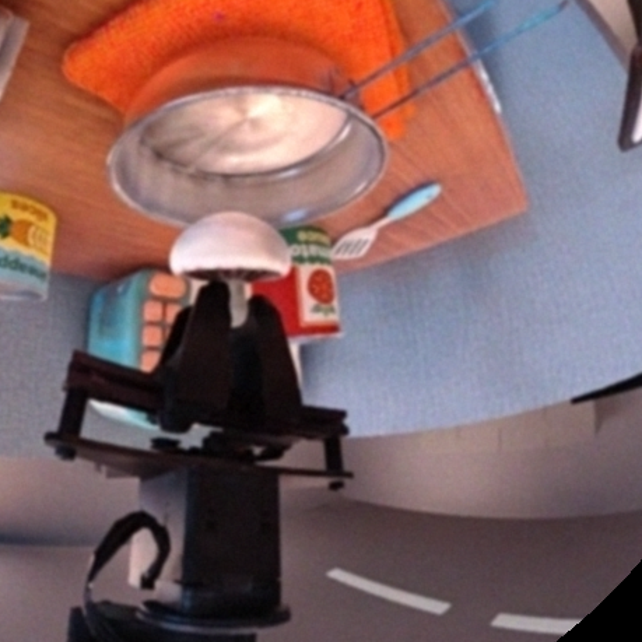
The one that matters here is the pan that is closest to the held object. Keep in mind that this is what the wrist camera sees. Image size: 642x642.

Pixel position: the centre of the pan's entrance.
[246, 182]
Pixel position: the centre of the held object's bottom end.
[231, 213]
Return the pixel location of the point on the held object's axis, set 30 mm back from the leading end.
[230, 291]
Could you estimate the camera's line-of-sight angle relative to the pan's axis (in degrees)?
62 deg
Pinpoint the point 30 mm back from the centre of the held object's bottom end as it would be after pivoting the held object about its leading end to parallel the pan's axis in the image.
[234, 290]
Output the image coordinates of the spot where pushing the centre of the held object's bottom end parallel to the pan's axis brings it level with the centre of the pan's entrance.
[230, 203]
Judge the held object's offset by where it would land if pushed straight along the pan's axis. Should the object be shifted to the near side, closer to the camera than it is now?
Yes
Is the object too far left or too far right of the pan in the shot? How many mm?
Left, 6.4 mm
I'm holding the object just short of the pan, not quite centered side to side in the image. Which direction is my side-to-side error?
Leftward.
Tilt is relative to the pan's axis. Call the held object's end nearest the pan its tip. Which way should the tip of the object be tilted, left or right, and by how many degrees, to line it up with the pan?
Left, 3 degrees
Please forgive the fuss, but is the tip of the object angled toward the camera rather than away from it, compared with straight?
Yes
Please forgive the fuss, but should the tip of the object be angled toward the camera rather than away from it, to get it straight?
No
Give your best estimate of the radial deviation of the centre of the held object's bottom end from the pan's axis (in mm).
17.4 mm
